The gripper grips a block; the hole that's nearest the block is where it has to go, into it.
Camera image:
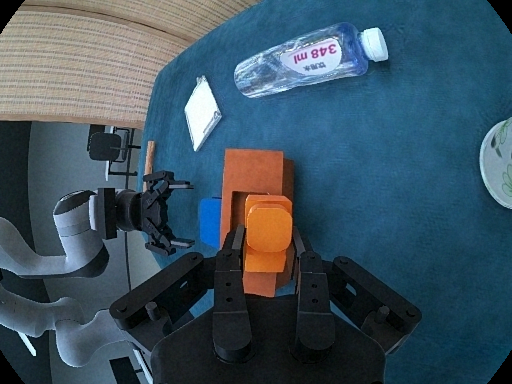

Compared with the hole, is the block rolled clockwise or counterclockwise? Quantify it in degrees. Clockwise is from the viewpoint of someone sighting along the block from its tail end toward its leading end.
1° counterclockwise

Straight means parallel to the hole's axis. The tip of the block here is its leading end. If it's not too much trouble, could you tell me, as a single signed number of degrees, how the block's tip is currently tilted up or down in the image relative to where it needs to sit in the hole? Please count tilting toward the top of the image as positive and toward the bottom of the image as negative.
+8°

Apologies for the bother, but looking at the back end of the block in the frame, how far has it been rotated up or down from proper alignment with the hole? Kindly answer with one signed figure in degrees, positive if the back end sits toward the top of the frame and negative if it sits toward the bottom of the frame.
-8°

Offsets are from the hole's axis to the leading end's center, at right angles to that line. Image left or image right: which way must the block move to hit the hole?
Image left

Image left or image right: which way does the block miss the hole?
Image right

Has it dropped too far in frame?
Yes

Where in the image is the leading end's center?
[265, 230]

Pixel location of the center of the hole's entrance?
[248, 227]

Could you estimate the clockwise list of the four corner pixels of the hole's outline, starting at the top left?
[231, 190], [269, 192], [265, 262], [228, 260]

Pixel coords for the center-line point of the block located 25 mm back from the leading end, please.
[266, 239]

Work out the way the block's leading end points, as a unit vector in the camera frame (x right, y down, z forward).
[0.01, -0.08, 1.00]

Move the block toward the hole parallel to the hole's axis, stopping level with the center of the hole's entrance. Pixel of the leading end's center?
[265, 229]
